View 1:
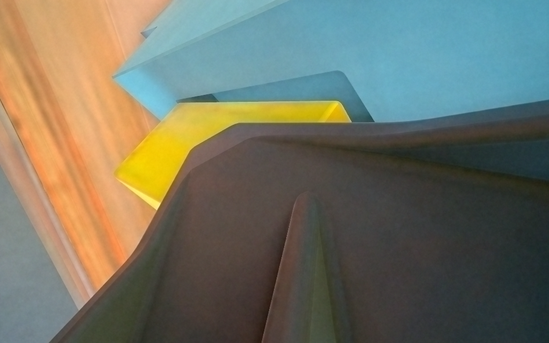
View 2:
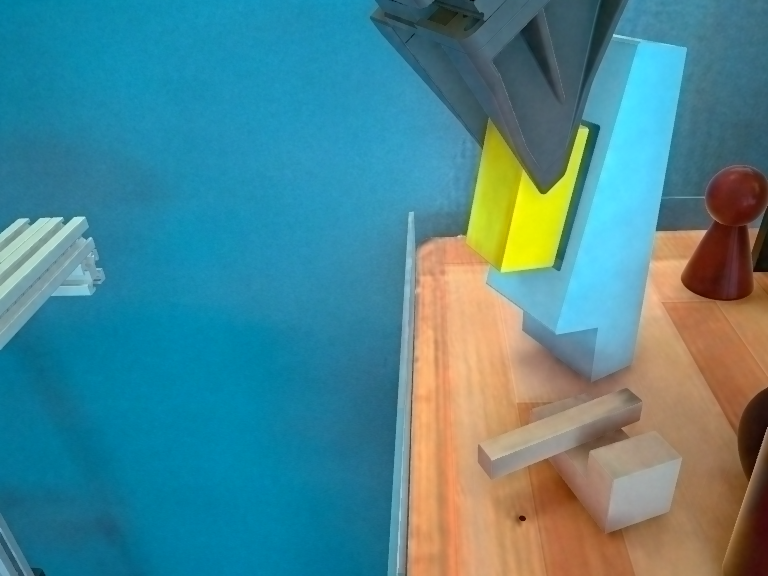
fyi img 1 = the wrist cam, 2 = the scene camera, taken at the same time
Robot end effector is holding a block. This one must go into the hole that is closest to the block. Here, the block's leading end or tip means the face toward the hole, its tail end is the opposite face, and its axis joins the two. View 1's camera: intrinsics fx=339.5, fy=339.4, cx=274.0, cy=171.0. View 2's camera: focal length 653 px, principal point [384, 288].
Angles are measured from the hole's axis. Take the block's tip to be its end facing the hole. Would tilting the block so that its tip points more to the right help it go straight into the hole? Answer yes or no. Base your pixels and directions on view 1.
no
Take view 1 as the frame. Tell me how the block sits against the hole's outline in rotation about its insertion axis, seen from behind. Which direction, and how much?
Clockwise, 2 degrees
